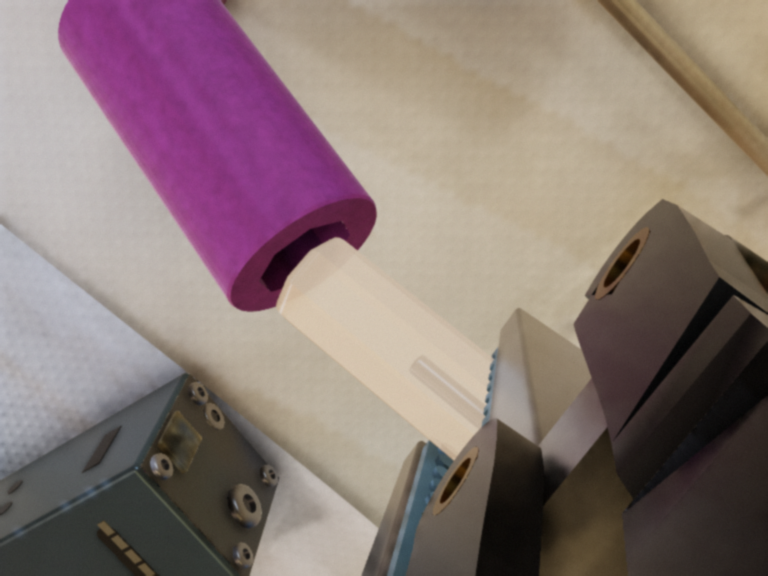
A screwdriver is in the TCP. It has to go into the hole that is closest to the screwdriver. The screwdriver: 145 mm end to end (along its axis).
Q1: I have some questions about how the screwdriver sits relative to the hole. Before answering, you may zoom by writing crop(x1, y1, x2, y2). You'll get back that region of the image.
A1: crop(160, 146, 590, 576)
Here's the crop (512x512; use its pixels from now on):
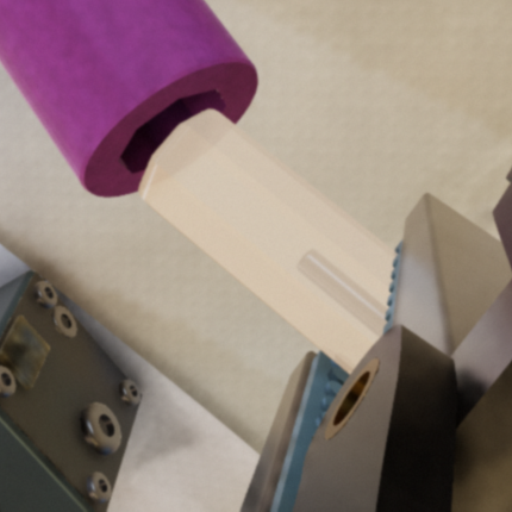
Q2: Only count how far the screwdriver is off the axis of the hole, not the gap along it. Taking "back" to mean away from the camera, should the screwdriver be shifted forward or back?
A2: back
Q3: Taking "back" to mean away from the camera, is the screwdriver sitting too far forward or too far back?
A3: too far forward
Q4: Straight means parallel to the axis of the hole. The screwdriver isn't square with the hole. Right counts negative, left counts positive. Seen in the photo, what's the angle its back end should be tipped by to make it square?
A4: 14°
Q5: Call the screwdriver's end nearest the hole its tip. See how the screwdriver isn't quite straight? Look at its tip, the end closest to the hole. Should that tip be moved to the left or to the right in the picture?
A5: Right
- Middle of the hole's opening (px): (173,132)
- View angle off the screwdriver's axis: 71°
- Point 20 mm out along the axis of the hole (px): (253,243)
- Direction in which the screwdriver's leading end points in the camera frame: [-0.75, -0.60, 0.25]
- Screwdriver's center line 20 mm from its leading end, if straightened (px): (261,274)
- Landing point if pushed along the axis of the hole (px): (147,114)
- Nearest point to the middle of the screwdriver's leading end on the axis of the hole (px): (199,168)
